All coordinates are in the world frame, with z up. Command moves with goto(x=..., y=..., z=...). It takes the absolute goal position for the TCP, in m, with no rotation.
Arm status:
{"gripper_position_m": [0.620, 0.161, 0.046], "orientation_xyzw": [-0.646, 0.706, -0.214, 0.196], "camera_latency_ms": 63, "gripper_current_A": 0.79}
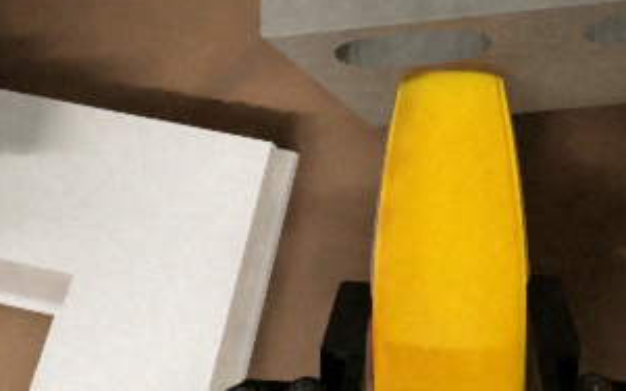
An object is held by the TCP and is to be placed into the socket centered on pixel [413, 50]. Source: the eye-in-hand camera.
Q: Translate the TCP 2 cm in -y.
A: goto(x=0.620, y=0.141, z=0.046)
